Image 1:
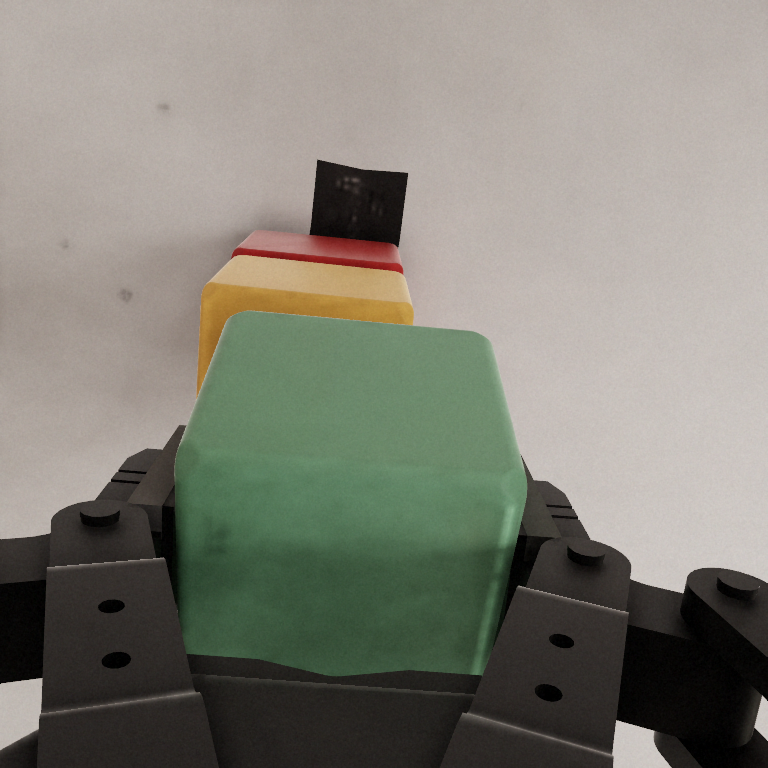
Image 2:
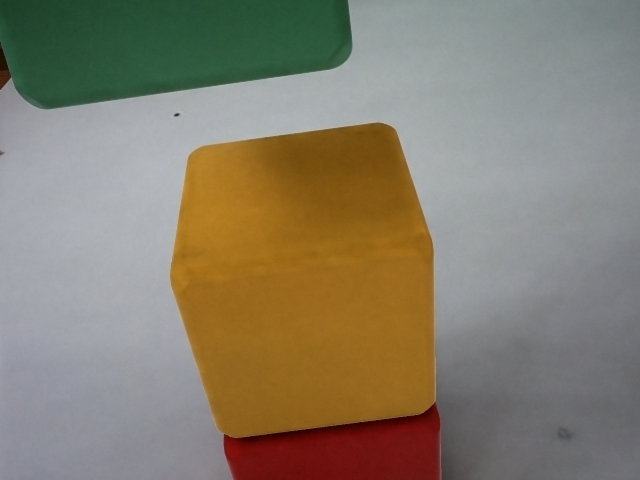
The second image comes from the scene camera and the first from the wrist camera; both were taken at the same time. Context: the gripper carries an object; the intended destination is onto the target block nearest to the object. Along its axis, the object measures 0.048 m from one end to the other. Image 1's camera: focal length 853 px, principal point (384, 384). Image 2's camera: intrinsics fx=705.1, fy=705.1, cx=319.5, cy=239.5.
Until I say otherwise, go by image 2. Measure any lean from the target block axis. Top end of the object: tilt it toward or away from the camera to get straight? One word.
toward
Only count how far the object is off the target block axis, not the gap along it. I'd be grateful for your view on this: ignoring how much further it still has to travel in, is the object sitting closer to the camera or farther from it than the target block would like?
closer
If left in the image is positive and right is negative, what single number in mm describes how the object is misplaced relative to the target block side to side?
+12.1 mm
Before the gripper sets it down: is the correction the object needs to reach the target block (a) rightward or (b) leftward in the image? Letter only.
a
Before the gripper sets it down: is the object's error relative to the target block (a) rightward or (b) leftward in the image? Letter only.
b
